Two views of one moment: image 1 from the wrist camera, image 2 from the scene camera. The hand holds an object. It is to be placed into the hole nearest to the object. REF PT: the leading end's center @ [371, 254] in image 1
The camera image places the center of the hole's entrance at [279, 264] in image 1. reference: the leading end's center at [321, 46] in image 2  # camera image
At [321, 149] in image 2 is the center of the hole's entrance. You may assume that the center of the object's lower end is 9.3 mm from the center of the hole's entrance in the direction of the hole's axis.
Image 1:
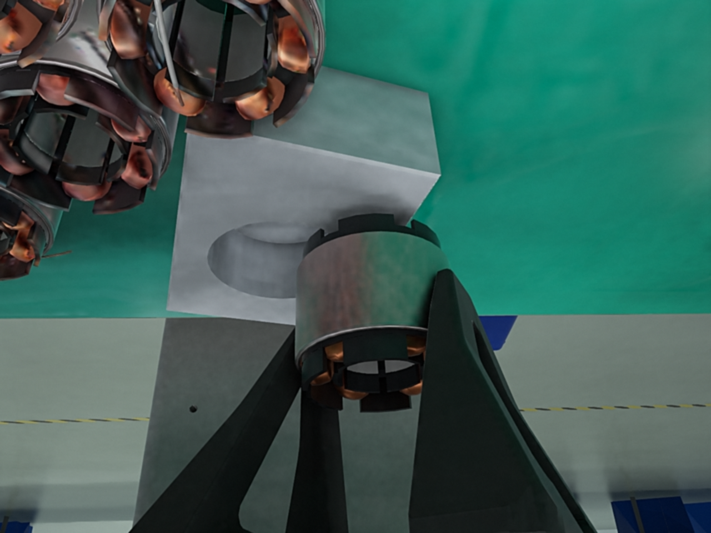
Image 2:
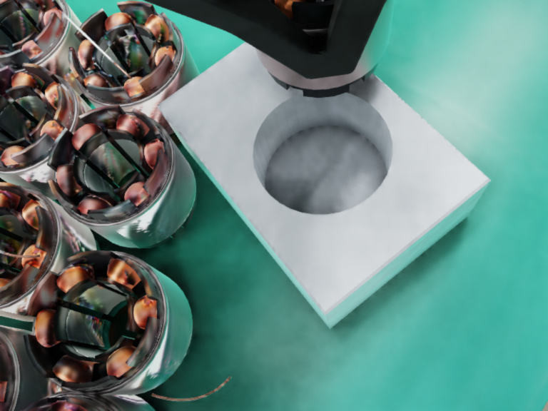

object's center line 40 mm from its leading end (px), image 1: [381, 384]
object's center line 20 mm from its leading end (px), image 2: [319, 3]
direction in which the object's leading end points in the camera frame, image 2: [0.13, 0.35, 0.93]
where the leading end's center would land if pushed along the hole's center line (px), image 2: [323, 63]
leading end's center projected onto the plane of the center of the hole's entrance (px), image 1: [370, 229]
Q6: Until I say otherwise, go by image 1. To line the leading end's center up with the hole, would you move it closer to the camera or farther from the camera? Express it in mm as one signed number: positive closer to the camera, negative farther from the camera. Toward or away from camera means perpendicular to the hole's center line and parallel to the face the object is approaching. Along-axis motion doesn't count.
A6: -18.8
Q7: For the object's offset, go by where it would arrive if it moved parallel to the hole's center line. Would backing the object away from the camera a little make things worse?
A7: No
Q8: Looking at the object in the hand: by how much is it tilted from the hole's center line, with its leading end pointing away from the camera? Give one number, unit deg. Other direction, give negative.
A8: -1
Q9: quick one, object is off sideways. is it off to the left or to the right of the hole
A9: to the right
